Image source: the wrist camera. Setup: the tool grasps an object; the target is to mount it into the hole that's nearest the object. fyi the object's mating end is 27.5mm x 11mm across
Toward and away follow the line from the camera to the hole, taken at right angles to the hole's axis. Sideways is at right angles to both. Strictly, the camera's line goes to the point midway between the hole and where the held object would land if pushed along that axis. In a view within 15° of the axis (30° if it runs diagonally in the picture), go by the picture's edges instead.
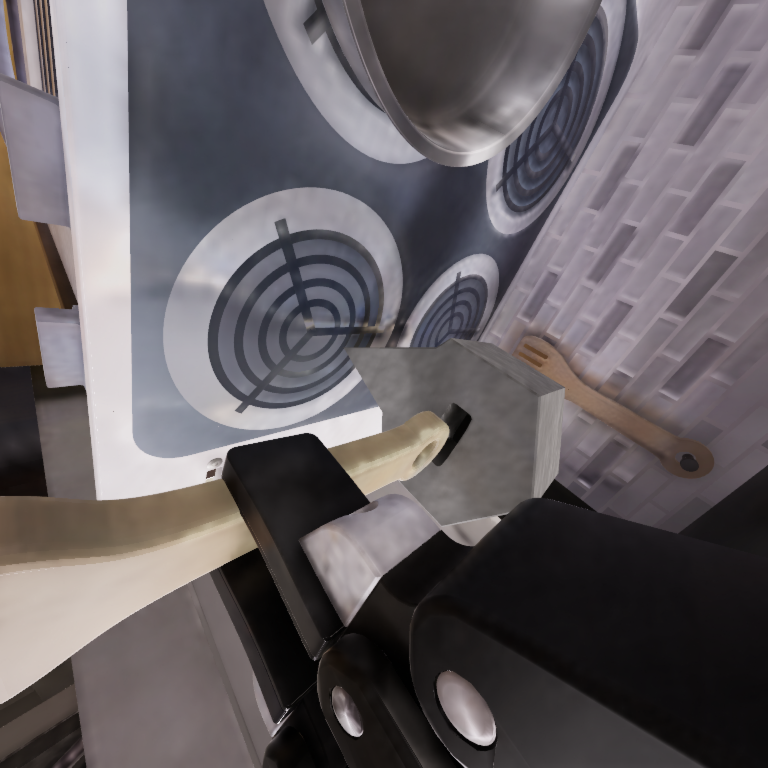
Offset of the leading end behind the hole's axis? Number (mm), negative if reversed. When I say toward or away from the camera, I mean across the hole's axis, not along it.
+2.3
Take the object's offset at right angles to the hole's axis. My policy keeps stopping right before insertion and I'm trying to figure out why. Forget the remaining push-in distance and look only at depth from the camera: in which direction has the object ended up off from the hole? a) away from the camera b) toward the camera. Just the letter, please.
a
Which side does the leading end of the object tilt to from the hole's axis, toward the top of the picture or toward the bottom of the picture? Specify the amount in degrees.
down, 1 degree
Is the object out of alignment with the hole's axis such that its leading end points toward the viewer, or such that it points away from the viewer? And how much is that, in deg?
toward, 1 degree
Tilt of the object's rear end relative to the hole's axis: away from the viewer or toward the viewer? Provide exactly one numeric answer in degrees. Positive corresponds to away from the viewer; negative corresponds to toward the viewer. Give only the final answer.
+1
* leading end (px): (434, 438)
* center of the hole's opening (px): (445, 435)
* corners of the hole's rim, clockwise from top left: (451, 400), (474, 418), (440, 469), (420, 450)
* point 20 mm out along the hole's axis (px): (420, 445)
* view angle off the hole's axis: 30 degrees
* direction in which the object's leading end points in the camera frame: [0.65, -0.05, 0.76]
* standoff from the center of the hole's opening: 5.3 mm
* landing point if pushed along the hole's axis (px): (441, 436)
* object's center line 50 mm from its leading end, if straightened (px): (348, 471)
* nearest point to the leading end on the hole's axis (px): (439, 437)
